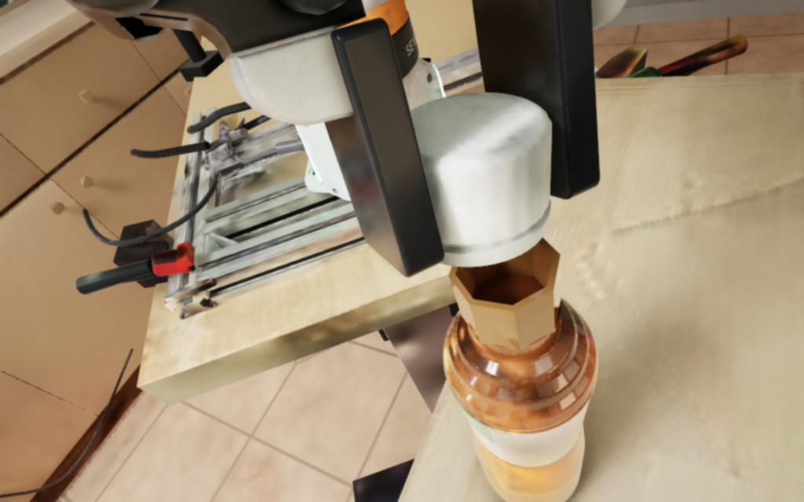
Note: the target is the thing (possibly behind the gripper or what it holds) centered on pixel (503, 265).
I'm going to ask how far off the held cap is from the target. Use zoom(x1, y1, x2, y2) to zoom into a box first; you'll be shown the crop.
zoom(330, 100, 680, 450)
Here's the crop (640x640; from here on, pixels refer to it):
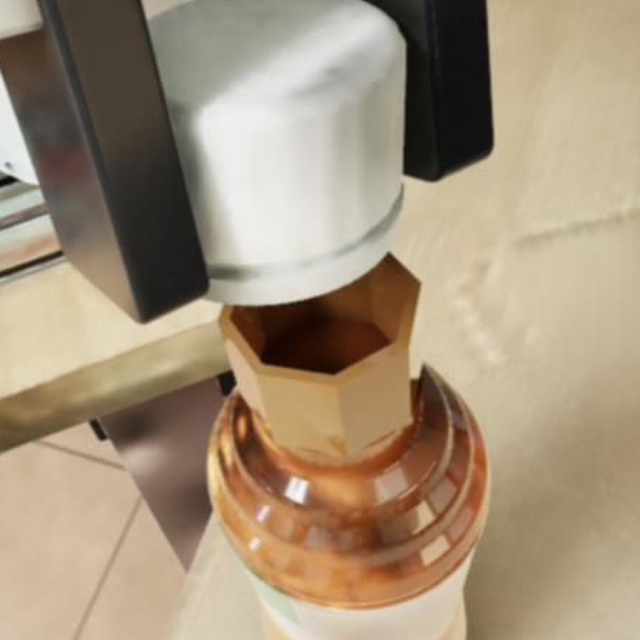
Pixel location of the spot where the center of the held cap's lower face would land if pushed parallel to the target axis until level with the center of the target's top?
(277,302)
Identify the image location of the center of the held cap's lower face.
(258,214)
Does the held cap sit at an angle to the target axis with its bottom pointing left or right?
left
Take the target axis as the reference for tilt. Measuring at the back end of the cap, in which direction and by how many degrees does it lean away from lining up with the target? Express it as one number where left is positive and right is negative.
-7°
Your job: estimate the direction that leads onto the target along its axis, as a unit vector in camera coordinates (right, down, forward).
[0.27, 0.64, 0.72]
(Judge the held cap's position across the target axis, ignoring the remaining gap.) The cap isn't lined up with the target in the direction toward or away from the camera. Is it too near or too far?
Too far
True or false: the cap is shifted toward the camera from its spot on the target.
False
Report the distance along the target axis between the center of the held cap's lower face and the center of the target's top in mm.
15.4 mm
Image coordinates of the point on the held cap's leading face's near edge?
(275,306)
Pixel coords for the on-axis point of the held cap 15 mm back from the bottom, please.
(251,90)
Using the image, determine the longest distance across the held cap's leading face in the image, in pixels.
278
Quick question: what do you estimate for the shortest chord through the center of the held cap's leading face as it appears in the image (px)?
164
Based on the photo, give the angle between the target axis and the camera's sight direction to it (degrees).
39
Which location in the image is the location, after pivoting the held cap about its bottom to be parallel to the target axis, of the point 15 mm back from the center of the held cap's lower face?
(234,104)
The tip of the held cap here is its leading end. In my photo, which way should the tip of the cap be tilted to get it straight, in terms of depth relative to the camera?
Away from the camera
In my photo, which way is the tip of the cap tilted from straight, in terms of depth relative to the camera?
Toward the camera
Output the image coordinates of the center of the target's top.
(317,302)
